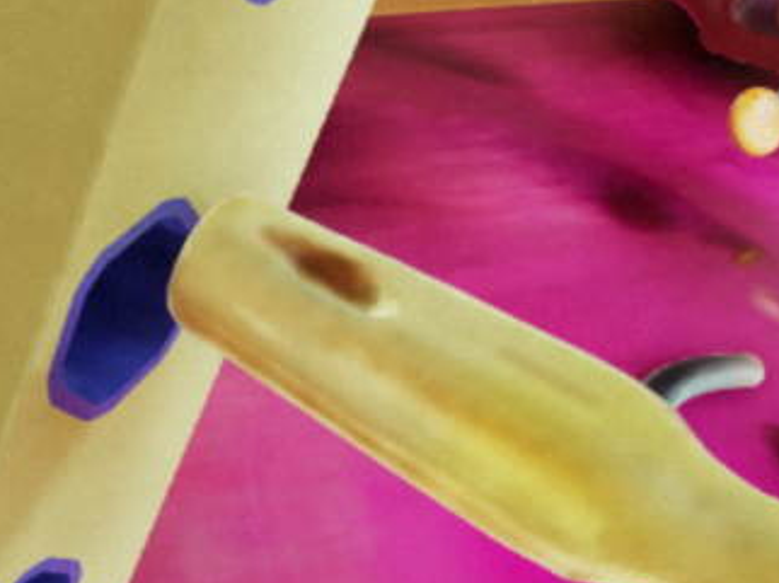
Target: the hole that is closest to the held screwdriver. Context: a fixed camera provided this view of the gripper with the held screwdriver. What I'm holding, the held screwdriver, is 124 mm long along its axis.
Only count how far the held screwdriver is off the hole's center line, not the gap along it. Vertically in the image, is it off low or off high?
High
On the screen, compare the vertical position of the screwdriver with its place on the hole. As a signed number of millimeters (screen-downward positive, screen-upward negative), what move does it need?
+10.0 mm
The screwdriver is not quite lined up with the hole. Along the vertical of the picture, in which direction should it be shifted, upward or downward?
Downward
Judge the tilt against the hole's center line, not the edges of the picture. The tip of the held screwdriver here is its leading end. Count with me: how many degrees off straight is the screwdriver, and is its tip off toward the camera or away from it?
2 degrees, toward the camera.
